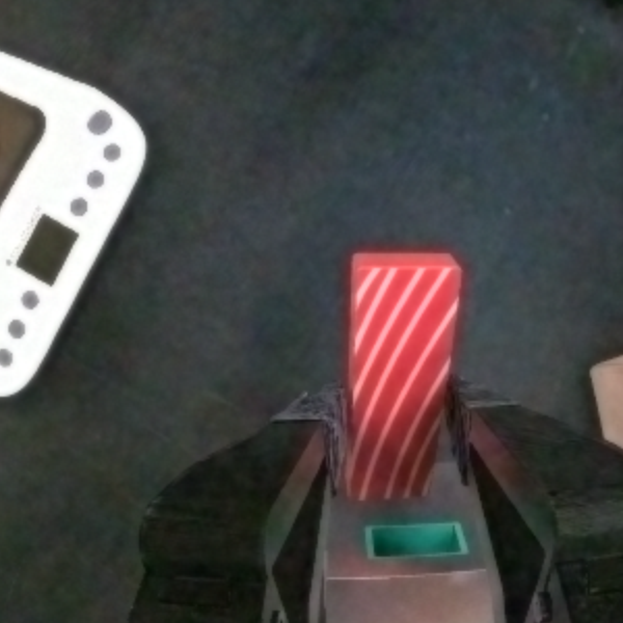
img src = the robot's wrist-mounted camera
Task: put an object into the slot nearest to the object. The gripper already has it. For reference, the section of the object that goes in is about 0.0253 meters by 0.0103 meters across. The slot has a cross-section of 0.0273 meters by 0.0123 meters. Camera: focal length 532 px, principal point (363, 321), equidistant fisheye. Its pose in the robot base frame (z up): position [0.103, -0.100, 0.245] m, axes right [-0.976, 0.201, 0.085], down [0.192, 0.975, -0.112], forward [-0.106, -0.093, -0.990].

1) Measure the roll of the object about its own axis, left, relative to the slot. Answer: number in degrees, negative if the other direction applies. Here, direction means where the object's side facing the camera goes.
-2.4
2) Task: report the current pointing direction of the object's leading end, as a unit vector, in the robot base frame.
[0.16, 0.82, -0.56]
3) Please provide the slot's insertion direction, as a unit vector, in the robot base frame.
[0.17, 0.84, -0.51]
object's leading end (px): (387, 488)
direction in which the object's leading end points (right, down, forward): [-0.04, 0.89, 0.46]
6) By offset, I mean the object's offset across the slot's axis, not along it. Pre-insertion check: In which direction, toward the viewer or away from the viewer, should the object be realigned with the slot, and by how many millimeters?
Toward the viewer, 8.5 mm
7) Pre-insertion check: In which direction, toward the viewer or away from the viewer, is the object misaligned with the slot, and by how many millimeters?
Away from the viewer, 8.5 mm
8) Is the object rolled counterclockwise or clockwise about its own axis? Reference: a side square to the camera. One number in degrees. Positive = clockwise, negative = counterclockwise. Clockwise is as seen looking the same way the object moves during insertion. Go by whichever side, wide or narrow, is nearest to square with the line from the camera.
-12.4
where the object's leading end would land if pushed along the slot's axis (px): (384, 518)
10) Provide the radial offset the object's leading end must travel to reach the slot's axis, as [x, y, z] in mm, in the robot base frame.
[-7.7, 7.1, 9.1]
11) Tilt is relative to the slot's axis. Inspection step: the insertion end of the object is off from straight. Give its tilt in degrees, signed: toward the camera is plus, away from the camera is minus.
-2.9°
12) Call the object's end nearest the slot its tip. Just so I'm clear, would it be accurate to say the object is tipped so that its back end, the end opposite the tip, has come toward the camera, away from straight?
Yes
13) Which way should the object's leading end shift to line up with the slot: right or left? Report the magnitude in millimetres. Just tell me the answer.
11.0 mm right
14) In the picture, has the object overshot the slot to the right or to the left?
It has overshot to the left.
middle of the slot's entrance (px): (415, 540)
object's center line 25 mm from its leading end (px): (392, 426)
